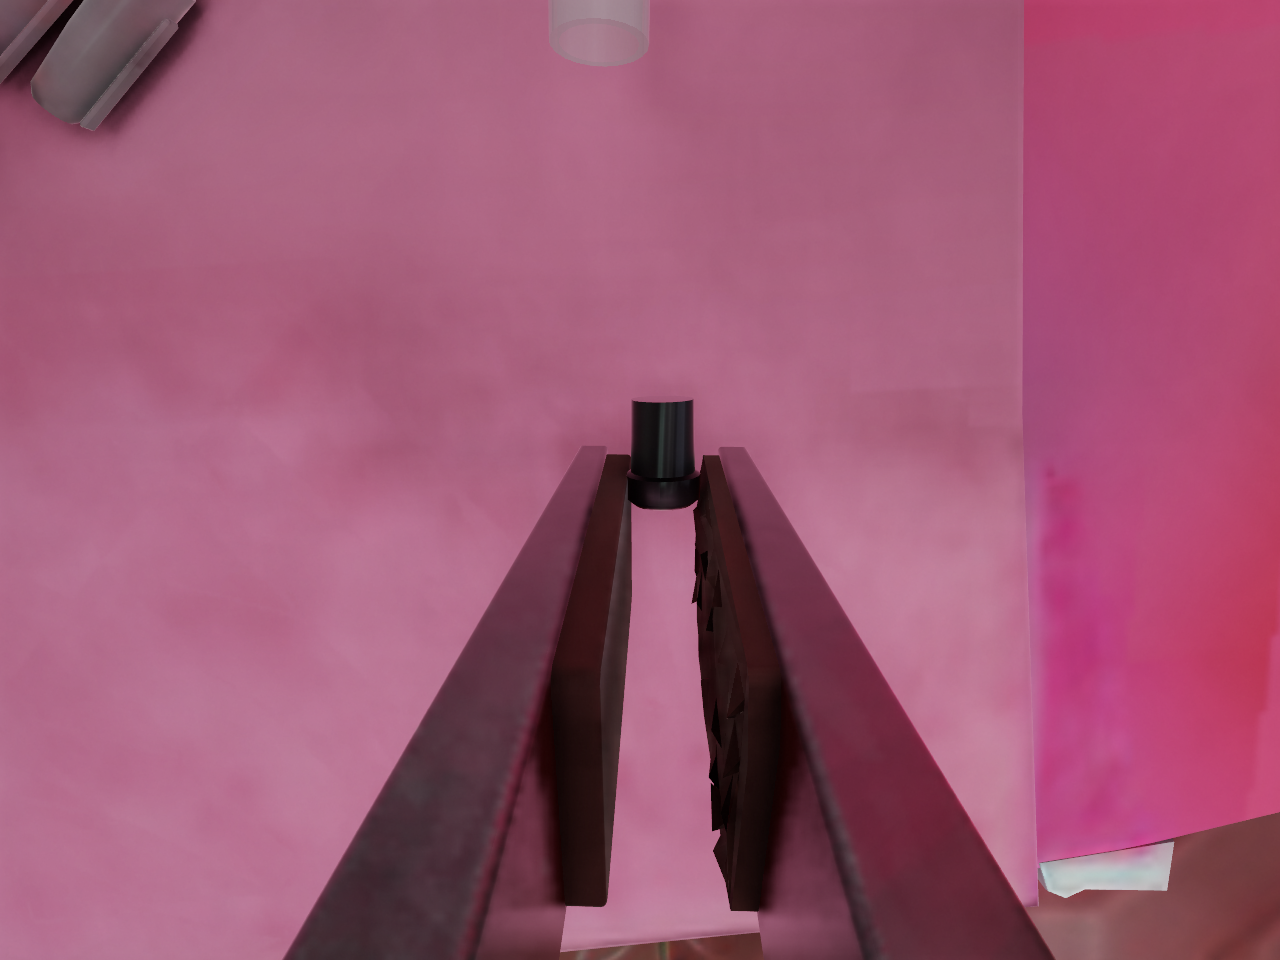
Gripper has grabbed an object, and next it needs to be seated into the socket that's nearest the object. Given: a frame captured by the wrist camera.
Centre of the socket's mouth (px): (599, 44)
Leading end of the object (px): (662, 398)
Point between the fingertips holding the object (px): (661, 528)
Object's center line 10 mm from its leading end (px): (662, 485)
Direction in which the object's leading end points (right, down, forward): [-0.02, -0.97, -0.24]
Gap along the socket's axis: 33.9 mm
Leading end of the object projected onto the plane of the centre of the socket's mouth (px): (671, 55)
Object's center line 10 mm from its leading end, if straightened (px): (659, 486)

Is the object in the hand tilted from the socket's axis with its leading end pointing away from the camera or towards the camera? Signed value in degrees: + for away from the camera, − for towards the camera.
-1

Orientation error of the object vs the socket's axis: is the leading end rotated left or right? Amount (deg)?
Left, 2°

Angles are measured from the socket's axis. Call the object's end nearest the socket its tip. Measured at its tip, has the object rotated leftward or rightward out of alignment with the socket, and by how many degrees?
Leftward, 2°

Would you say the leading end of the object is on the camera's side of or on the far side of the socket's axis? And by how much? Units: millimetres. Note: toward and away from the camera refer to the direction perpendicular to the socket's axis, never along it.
Far side, 1.9 mm

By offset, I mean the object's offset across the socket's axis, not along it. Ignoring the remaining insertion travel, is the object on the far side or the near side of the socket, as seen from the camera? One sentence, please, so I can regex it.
It is on the far side.

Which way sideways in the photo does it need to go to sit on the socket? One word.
left

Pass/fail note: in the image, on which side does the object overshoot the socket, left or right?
Right
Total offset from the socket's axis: 7.3 mm
